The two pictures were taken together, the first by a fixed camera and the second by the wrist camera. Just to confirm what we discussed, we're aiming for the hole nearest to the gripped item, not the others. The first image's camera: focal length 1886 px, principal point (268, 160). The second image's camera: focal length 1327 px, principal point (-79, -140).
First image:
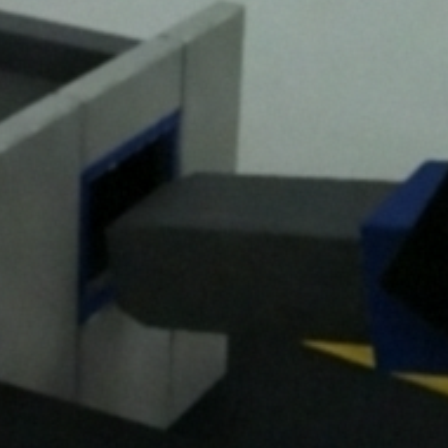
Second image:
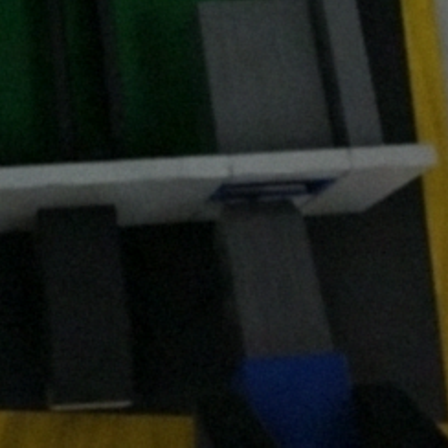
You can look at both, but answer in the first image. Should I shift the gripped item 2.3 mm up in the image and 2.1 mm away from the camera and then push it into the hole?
No. Tilt the gripped item's tail end 9° down in the image and 5° away from the camera, pivoting on its leading end. Then make that move, and slide it straight in.
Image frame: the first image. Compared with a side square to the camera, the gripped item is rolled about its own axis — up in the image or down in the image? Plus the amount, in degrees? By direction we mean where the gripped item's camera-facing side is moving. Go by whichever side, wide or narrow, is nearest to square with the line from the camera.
24° down
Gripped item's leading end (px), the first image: (138, 245)
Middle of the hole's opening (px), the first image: (131, 215)
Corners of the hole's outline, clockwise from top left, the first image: (92, 184), (171, 132), (166, 243), (89, 302)
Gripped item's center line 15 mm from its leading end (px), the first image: (304, 256)
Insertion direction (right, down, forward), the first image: [-0.90, -0.21, 0.37]
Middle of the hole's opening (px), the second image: (271, 189)
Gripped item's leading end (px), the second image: (253, 208)
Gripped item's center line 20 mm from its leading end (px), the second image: (280, 344)
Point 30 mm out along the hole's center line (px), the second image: (306, 405)
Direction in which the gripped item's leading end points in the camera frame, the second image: [-0.05, -0.81, 0.58]
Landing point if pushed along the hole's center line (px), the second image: (250, 192)
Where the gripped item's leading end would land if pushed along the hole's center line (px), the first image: (113, 239)
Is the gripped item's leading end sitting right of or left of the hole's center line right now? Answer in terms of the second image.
Left
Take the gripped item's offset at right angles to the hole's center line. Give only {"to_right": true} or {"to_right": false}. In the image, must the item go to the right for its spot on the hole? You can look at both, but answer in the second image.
{"to_right": true}
